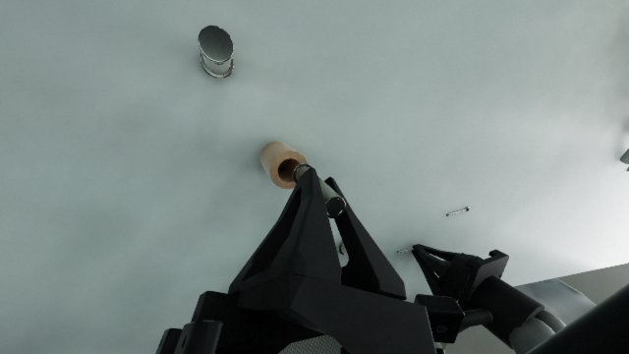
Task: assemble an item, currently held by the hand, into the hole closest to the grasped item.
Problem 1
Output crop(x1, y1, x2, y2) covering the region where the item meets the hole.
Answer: crop(240, 130, 340, 230)
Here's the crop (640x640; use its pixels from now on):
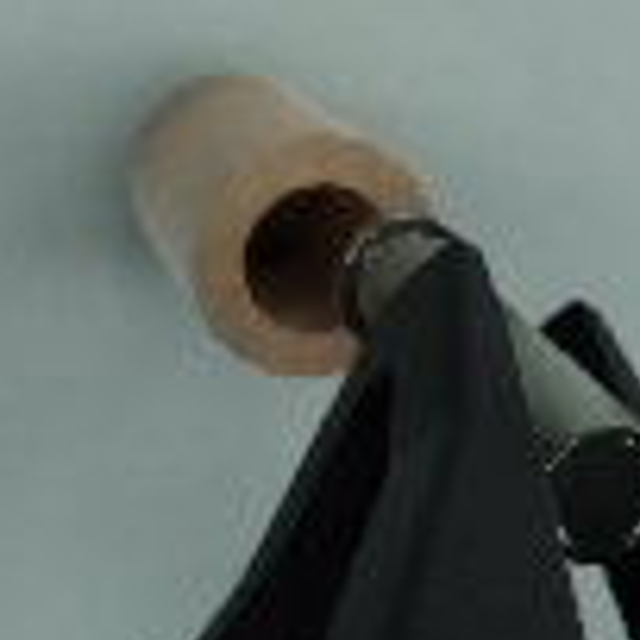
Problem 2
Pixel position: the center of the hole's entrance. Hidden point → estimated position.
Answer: (320, 260)
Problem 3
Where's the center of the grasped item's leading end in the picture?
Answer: (403, 280)
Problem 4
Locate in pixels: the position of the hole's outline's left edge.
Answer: (242, 269)
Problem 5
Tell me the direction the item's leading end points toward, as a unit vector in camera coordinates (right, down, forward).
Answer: [-0.32, -0.30, 0.90]
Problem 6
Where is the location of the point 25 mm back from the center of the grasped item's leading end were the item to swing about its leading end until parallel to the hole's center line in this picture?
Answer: (480, 347)
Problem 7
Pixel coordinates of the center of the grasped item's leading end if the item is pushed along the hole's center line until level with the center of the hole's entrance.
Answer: (370, 252)
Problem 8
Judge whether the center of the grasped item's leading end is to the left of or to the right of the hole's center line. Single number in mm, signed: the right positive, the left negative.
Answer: 7
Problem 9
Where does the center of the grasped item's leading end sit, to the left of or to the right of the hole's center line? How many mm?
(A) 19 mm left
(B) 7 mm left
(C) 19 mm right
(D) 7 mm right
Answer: D
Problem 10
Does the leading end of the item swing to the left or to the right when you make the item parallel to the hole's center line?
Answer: Left
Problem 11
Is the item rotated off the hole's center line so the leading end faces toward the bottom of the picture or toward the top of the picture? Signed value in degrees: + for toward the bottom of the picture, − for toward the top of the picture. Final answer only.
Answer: 1
